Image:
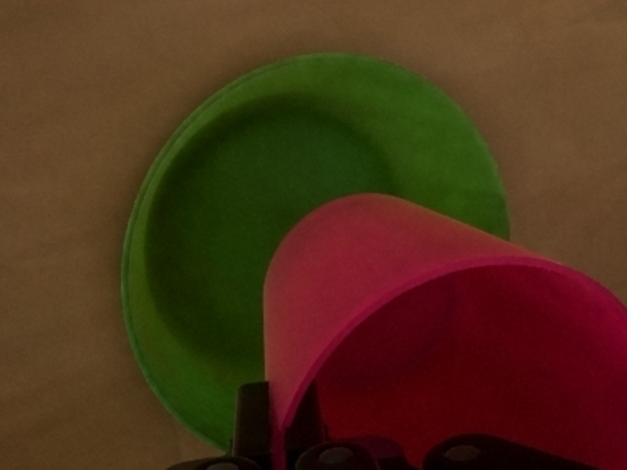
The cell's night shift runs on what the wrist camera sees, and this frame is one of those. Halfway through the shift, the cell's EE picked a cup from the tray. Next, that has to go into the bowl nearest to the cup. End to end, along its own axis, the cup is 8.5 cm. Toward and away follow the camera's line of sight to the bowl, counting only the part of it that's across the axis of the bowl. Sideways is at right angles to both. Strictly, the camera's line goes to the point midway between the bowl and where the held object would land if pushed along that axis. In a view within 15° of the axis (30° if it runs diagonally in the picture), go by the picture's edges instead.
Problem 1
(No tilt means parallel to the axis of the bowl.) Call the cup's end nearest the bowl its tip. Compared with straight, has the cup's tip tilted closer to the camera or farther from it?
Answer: Farther from the camera.
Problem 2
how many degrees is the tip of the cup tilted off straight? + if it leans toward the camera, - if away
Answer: -4°
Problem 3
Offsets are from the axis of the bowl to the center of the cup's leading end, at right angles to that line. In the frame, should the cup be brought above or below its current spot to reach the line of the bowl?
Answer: Above
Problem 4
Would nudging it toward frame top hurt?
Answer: No
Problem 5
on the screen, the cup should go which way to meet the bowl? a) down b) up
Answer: b
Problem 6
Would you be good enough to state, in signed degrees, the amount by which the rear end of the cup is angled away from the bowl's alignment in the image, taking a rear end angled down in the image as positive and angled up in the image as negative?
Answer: +10°
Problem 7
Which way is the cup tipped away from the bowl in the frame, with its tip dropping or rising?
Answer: rising
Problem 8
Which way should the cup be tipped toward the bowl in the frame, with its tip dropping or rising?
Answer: dropping
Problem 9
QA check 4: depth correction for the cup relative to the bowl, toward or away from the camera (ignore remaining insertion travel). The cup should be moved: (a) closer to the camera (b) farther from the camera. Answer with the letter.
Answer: a
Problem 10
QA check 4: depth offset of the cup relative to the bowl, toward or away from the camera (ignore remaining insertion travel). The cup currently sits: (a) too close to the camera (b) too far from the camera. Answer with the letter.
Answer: b
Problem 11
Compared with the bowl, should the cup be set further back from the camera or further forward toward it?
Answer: Further forward
